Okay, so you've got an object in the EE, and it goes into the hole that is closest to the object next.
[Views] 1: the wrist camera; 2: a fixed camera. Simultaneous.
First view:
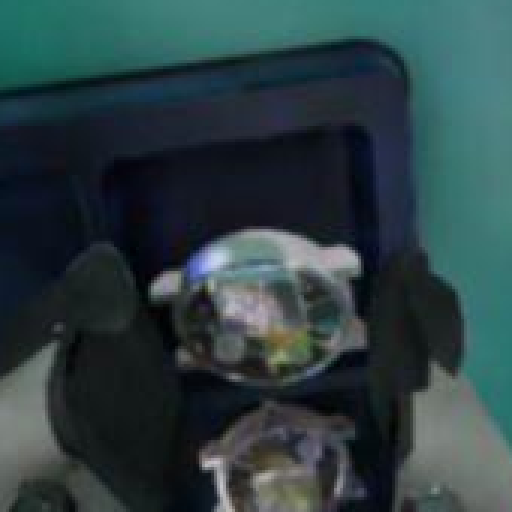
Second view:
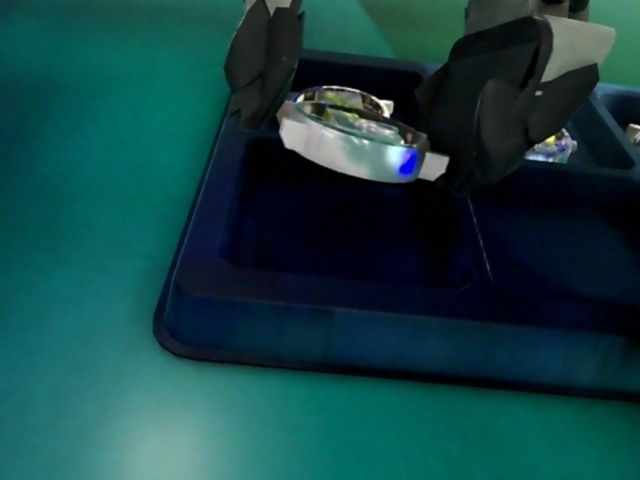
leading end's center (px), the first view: (261, 292)
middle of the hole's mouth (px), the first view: (251, 268)
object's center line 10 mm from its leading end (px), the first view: (262, 327)
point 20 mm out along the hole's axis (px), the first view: (263, 310)
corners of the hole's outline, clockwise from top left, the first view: (97, 161), (370, 120), (387, 362), (143, 401)
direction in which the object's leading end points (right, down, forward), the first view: [0.05, -0.52, 0.86]
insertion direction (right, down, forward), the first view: [-0.07, -0.27, 0.96]
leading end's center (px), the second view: (352, 158)
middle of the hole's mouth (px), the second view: (346, 202)
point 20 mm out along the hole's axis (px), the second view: (357, 138)
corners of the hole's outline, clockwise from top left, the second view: (249, 135), (442, 156), (475, 290), (216, 264)
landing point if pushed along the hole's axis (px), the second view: (344, 205)
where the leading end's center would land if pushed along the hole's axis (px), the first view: (252, 263)
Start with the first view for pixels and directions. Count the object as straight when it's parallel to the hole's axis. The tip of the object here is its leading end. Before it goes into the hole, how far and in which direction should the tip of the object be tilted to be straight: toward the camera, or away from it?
13° away from the camera
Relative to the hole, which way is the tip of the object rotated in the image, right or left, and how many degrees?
Right, 10 degrees
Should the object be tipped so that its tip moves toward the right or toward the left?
Its tip should move toward the left.
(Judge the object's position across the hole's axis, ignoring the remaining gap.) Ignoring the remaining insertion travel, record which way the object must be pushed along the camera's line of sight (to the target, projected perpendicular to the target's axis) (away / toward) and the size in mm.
Away, 1.2 mm
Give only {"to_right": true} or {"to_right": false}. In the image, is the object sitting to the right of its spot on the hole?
{"to_right": true}
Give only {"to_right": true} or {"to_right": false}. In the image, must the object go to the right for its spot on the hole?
{"to_right": false}
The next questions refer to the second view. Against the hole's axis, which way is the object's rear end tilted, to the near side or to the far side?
far side
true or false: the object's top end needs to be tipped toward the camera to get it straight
true
